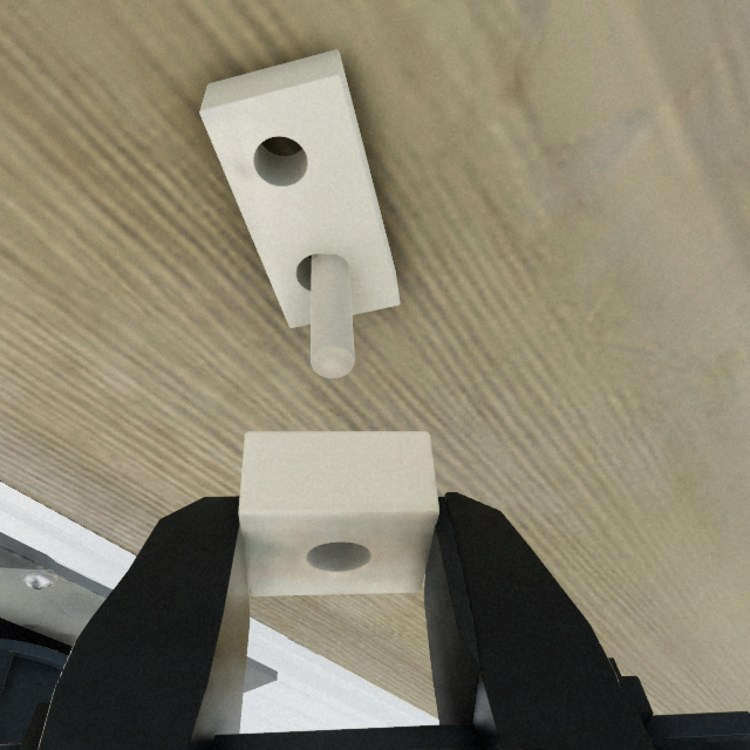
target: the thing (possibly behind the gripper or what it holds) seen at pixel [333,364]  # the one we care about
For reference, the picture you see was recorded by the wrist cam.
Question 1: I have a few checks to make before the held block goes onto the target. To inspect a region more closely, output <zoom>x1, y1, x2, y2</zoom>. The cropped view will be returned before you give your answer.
<zoom>160, 270, 510, 620</zoom>
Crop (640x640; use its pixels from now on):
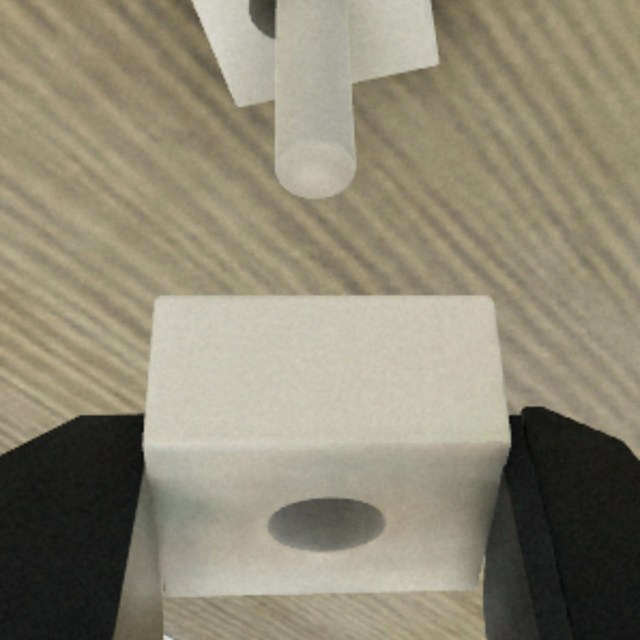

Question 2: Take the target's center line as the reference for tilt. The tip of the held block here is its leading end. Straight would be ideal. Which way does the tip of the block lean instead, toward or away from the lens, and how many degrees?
Toward the lens, 6.0°

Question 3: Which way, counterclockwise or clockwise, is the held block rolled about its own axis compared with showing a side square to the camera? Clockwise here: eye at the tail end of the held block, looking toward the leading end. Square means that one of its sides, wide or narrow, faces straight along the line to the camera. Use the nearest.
Clockwise

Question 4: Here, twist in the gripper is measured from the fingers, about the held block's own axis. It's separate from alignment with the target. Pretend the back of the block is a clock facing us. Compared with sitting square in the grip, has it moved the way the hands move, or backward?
It has moved the way the hands move, 1.5°.

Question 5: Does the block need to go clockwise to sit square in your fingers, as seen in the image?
No

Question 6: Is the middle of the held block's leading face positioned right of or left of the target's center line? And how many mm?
0.1 mm right

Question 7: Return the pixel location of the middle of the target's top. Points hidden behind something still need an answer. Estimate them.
[316, 173]

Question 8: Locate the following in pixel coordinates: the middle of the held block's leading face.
[322, 381]

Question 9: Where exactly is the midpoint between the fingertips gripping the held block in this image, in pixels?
[324, 502]

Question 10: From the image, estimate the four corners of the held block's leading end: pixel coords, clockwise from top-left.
[150, 291], [498, 290], [463, 454], [172, 459]

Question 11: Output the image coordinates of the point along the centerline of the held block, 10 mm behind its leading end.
[324, 475]

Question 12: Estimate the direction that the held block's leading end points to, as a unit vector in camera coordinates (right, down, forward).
[-0.05, -0.76, 0.65]

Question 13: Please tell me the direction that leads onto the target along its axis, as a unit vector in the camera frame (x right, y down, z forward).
[-0.06, -0.69, 0.73]

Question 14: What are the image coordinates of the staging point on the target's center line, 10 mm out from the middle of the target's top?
[317, 235]

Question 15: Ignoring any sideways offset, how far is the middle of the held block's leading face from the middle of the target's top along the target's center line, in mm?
30.4 mm

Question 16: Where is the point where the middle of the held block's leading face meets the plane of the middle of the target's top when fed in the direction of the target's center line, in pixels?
[316, 168]

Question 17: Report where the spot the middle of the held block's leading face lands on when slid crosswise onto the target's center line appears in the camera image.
[322, 386]
